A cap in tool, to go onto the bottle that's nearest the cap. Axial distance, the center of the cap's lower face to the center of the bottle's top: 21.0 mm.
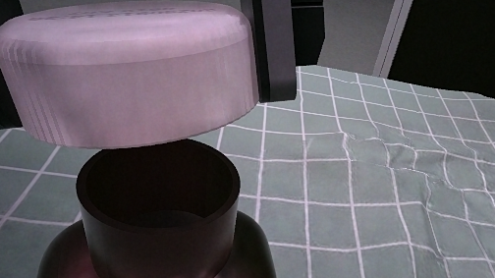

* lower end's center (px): x=152, y=103
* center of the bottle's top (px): x=163, y=178
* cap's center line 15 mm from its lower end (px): x=132, y=22
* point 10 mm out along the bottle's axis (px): x=163, y=143
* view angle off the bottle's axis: 49.1 deg
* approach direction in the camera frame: [-0.24, 0.75, 0.61]
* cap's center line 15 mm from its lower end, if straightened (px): x=148, y=28
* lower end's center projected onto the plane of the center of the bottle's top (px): x=155, y=184
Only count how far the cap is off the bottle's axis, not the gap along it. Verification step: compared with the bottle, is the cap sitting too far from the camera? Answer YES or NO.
NO
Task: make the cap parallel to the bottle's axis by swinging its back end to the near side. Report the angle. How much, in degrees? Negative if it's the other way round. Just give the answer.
13.4
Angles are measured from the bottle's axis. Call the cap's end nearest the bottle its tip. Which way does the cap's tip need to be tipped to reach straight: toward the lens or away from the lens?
Away from the lens, by 13.4°.
